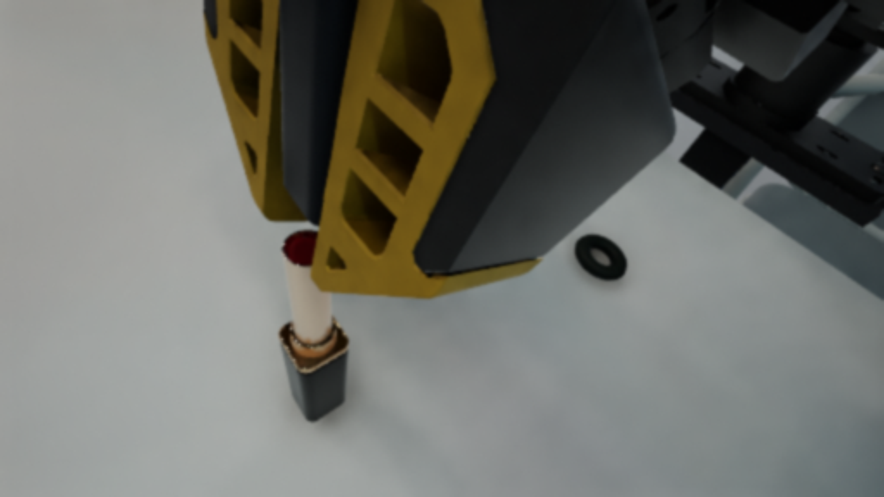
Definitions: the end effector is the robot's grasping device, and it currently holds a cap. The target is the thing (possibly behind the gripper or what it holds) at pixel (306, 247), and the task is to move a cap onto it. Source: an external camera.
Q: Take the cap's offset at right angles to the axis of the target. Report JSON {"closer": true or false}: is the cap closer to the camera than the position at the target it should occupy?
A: {"closer": false}
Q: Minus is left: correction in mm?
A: -5 mm
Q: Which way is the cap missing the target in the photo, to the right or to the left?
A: It's missing it to the right.
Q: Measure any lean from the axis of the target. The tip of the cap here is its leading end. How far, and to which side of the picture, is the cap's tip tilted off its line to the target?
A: 4° to the left
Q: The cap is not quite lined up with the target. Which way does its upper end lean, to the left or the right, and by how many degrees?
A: To the right, 4°
